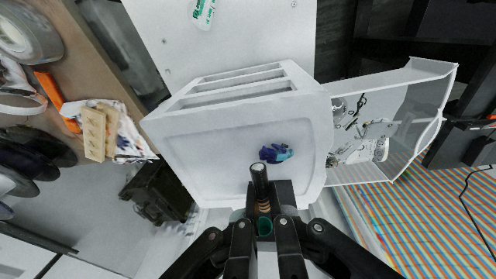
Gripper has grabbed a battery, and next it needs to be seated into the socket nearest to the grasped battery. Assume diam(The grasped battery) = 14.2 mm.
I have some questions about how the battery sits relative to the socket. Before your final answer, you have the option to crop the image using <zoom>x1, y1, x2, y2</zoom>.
<zoom>200, 160, 300, 260</zoom>
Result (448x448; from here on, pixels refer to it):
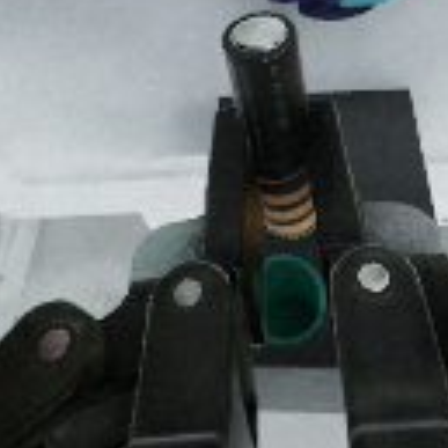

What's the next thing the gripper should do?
Tilt the battery's back end 8 deg toward the camera, pivoting on its leading end. Move the battery 5.9 mm left and 4.1 mm toward the camera. Then push it straight in.
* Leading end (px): x=293, y=213
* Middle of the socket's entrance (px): x=283, y=297
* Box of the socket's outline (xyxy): [246, 260, 320, 338]
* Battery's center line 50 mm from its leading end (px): x=258, y=35
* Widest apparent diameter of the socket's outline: 79 px
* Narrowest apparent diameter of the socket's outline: 73 px
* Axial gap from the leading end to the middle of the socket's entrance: 28.7 mm
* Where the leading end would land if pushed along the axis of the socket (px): x=303, y=275
